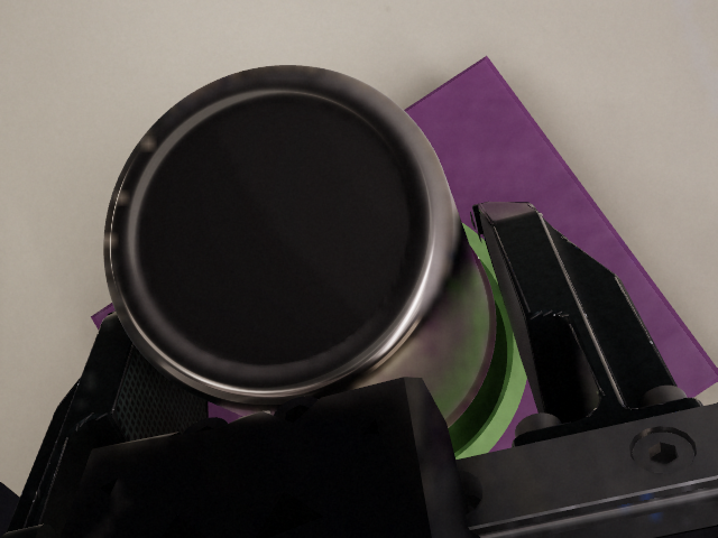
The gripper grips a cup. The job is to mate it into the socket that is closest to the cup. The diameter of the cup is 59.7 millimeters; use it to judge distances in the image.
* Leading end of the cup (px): [359, 323]
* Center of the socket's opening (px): [377, 344]
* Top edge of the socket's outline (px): [377, 213]
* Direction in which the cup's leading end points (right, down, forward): [0.16, 0.23, 0.96]
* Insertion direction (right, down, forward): [0.11, 0.16, 0.98]
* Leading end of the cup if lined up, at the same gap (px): [375, 342]
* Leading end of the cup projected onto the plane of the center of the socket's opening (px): [362, 325]
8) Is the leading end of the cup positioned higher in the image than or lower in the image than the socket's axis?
Higher
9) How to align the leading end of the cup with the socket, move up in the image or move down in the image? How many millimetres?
4.3 mm down
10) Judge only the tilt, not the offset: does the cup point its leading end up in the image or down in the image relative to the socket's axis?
Down
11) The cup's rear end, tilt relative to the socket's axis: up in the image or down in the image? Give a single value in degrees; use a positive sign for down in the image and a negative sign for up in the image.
-4
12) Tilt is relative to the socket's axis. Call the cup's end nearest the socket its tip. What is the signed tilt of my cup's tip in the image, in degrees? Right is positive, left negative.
3°
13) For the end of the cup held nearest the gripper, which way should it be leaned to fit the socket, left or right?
right
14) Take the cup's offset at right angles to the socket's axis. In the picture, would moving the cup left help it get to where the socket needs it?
No
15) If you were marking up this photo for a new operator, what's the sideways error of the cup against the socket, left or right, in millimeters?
Left, 3.5 mm
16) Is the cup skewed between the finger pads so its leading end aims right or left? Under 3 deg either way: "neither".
neither
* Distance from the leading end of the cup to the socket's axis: 5.5 mm
